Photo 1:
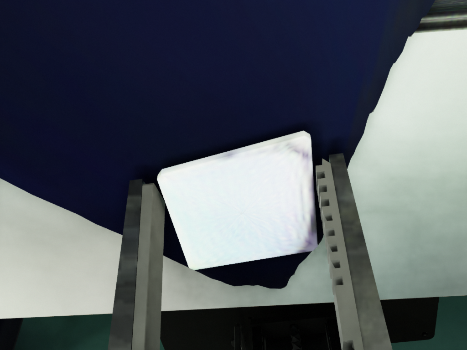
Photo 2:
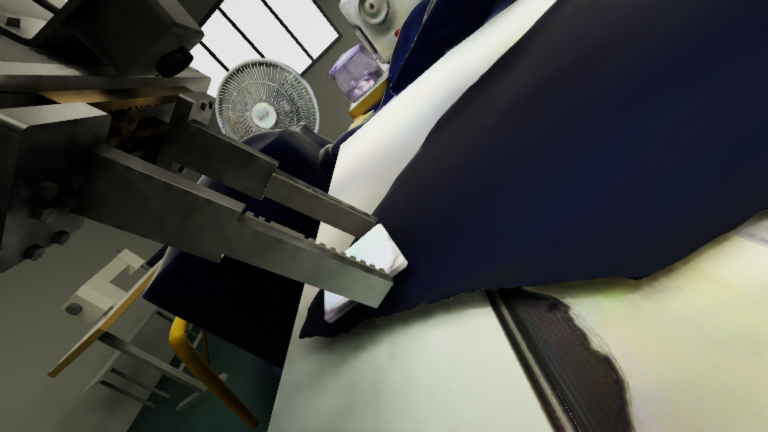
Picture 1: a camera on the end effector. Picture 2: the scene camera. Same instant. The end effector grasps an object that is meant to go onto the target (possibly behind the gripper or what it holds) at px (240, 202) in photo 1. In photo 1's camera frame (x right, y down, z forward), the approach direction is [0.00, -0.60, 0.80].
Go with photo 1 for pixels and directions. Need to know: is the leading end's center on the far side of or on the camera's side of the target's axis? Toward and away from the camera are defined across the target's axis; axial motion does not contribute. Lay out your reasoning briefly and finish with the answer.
Photo 1: leading end at (243, 203), target at (240, 202)
Photo 2: leading end at (362, 269), target at (363, 274)
Let g be the gap along the axis, d the offset away from photo 1's camera, and s the offset to the right in photo 1
s ≈ 0.9 mm
In photo 1 it looks 0.3 mm out along the axis: 0.65 g + 0.76 d = 0.3
In photo 2 it looks -1.4 mm across the axis (down is positive): 0.86 d + 0.5 s = -1.4
Solving: g = 3.0 mm, d = -2.2 mm
Answer: Camera's side

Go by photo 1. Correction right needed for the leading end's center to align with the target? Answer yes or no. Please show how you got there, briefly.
Leading end at (243, 203), target at (240, 202)
Gap along the axis ≈ 3.0 mm
Pushed straight on, it lands at (243, 197)
Its miss has a component of 2.9 px right
Scale that way ≈ 3.43 px/mm
Offset = 2.9 / 3.43 = 0.8 mm
Answer: No
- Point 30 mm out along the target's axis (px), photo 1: (241, 281)
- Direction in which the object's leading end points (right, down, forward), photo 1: [-0.01, -0.61, 0.80]
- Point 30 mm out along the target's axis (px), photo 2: (316, 231)
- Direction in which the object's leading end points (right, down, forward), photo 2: [0.64, 0.66, 0.39]
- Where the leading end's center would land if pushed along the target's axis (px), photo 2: (366, 273)
